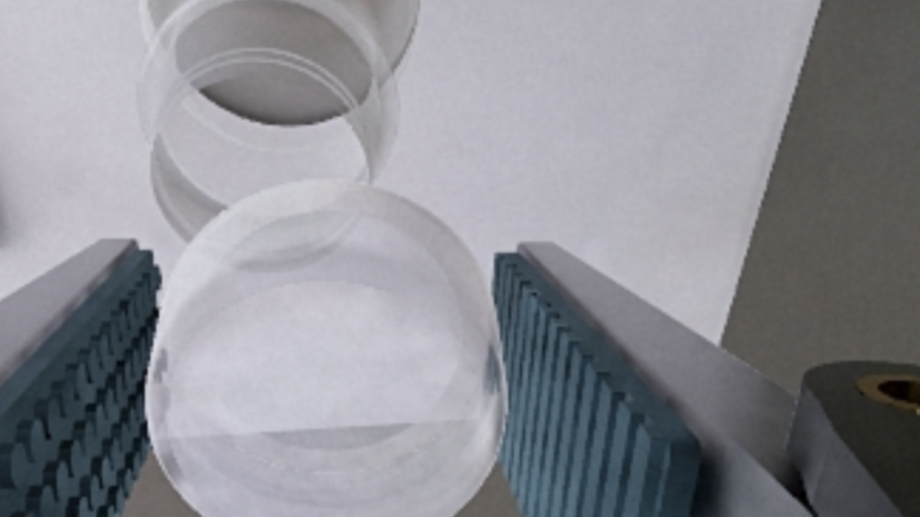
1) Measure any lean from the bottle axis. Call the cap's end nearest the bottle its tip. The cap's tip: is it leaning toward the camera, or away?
away
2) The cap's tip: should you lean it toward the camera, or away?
toward
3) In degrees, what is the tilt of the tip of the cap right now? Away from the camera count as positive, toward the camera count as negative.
+14°
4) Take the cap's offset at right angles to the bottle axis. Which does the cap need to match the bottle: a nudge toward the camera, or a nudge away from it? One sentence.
It needs a nudge toward the camera.
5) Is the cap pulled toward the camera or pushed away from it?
pushed
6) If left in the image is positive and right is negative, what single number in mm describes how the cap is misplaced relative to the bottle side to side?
-11 mm
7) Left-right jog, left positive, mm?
11 mm
